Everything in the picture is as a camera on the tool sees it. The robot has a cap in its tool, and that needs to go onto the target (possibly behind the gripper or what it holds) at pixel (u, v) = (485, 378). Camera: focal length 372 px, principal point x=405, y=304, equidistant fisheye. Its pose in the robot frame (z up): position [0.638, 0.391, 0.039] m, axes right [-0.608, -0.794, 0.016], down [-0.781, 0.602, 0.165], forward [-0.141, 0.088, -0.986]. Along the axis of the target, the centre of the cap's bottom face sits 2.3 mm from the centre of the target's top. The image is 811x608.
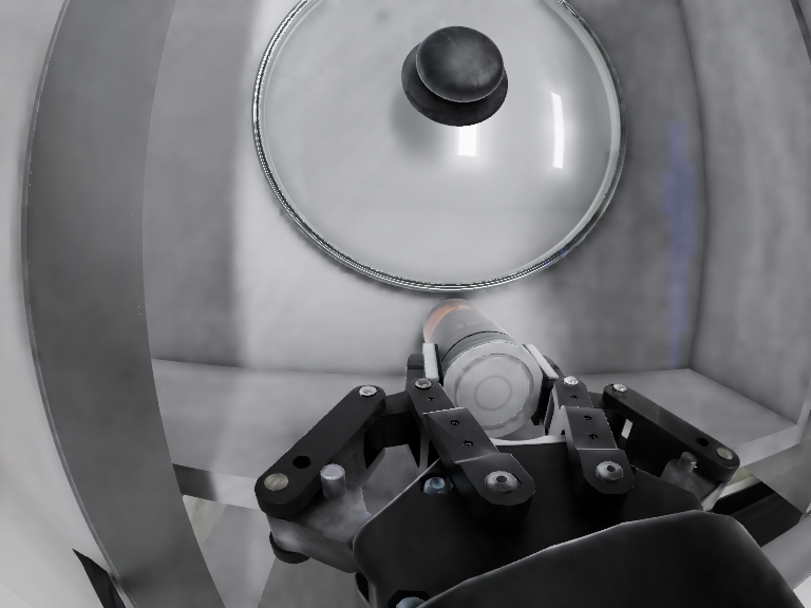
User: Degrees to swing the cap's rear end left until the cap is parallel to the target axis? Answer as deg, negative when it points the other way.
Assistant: -1

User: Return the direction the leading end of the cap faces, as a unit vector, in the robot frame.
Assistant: [0.04, -0.04, -1.00]

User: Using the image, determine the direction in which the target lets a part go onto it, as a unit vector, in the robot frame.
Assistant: [0.00, 0.00, -1.00]

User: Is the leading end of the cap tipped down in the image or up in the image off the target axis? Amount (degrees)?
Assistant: Up, 3 degrees

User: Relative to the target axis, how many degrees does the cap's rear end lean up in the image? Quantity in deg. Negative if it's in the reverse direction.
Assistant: -3

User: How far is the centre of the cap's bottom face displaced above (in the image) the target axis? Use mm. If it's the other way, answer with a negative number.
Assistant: 0.3
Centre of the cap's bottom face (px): x=486, y=379
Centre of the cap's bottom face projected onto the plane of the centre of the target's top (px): x=485, y=377
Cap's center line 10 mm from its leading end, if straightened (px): x=492, y=389
